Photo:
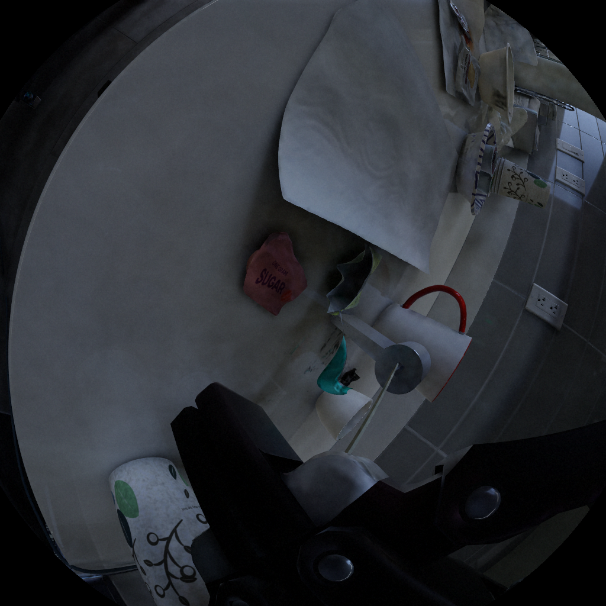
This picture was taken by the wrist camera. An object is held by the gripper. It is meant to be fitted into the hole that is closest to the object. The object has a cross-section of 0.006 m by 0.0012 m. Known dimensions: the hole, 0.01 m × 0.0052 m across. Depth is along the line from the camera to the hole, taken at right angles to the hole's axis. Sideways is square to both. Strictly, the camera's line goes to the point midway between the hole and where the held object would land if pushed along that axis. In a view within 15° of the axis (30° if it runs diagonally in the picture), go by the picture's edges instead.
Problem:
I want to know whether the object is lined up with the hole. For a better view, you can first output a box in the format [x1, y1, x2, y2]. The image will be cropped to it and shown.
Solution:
[330, 310, 430, 410]
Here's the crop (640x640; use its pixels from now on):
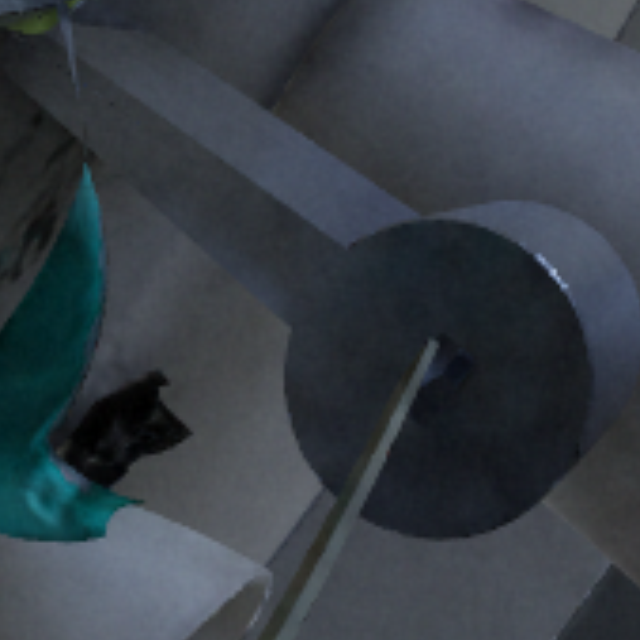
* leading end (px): (421, 357)
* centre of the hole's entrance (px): (433, 381)
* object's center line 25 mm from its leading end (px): (386, 428)
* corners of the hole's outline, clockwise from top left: (441, 331), (477, 359), (424, 430), (390, 402)
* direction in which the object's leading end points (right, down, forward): [0.48, -0.03, 0.87]
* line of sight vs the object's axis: 17°
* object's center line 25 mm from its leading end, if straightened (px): (347, 392)
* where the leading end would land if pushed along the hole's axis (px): (425, 355)
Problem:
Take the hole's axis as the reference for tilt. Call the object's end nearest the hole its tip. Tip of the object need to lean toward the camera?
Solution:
Yes
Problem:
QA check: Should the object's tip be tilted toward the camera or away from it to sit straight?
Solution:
The tip should be tilted 4° toward the camera.
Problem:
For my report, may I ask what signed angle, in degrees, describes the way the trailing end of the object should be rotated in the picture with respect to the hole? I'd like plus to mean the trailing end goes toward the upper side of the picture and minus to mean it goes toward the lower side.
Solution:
+11°
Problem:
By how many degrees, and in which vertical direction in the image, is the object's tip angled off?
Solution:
11° up
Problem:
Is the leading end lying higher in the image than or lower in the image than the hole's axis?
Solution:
higher
